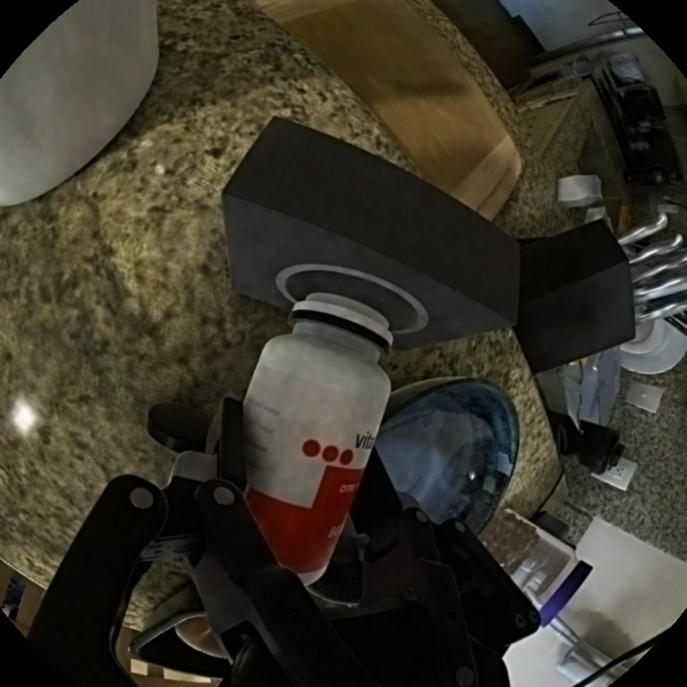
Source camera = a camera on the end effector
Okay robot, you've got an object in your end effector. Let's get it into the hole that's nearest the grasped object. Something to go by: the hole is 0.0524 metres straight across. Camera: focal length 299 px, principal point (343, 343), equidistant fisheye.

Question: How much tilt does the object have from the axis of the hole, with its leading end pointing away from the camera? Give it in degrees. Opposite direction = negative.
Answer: -1
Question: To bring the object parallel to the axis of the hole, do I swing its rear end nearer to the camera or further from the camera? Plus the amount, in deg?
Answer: nearer, 1 deg
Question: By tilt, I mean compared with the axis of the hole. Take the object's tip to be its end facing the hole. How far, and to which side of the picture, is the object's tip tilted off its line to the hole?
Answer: 3° to the right
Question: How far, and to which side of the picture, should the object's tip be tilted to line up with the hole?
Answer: 3° to the left
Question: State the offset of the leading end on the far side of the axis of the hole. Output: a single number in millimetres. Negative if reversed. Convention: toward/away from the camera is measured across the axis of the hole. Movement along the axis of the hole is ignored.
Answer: 3.9
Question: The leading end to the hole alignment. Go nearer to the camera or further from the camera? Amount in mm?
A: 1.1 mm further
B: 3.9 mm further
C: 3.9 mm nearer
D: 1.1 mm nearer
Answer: C
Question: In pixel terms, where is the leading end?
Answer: (346, 313)
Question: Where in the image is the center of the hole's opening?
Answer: (350, 305)
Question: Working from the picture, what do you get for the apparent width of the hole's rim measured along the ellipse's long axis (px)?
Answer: 138 px
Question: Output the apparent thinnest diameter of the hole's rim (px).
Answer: 49 px
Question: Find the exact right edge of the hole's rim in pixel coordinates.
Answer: (415, 324)
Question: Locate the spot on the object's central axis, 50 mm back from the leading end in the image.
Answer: (303, 436)
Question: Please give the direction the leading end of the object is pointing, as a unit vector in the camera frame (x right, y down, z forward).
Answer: [0.32, -0.93, 0.20]
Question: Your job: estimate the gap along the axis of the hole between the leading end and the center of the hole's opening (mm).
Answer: 2.2 mm
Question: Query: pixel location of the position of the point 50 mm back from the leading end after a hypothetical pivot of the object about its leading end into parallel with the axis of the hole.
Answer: (310, 439)
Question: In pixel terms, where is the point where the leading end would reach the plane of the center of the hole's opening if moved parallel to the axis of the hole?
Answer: (348, 308)
